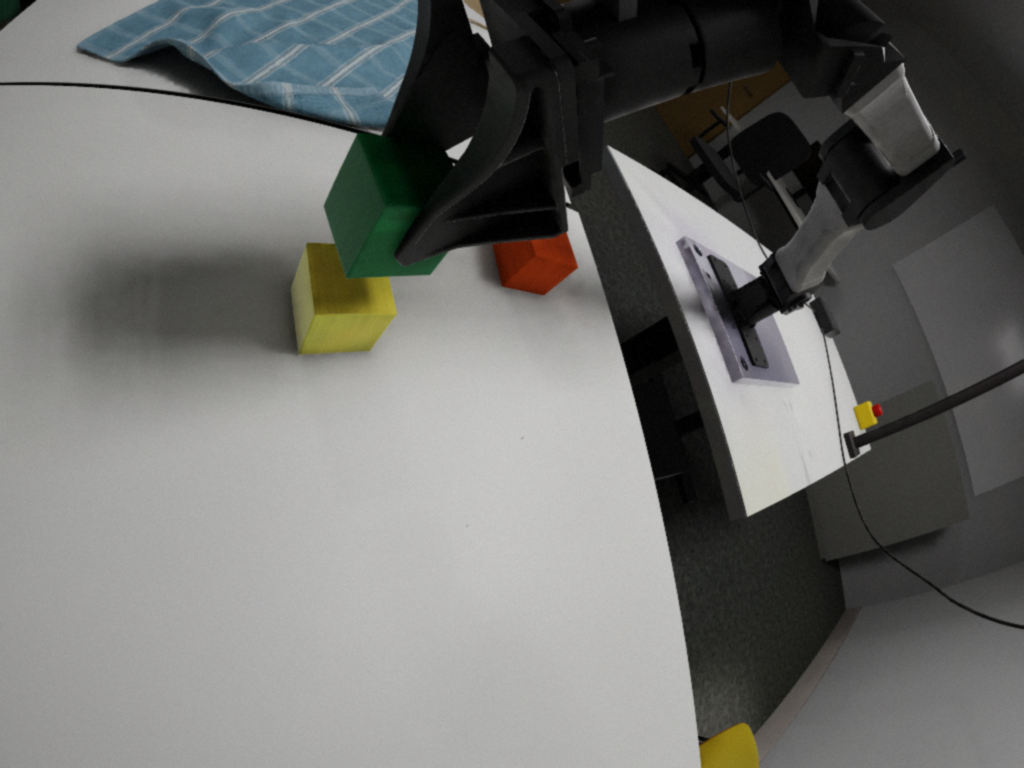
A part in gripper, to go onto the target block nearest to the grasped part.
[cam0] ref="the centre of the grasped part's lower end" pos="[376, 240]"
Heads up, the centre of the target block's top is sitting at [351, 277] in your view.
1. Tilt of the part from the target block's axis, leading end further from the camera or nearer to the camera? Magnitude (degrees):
4 deg nearer

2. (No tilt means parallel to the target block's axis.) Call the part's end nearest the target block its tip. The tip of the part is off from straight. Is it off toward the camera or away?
toward

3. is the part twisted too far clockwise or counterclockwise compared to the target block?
counterclockwise

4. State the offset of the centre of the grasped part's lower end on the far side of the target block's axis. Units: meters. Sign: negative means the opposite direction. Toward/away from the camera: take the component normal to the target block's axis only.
+0.003

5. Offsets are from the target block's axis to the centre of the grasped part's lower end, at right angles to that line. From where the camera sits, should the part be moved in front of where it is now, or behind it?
in front

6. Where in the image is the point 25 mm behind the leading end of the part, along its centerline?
[395, 207]

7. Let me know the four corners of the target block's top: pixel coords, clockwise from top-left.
[306, 241], [383, 246], [398, 314], [314, 315]

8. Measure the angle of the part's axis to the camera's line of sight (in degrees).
49

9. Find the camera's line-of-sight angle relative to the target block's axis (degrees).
39

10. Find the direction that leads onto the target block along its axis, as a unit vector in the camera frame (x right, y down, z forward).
[-0.57, 0.38, 0.73]

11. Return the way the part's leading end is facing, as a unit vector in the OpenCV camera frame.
[-0.58, 0.43, 0.69]

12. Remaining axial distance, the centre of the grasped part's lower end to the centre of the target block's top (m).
0.034 m

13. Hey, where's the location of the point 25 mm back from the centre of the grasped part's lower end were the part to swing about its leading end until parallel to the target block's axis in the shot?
[394, 209]

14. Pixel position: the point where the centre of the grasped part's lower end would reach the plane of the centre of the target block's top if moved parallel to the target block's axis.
[356, 275]
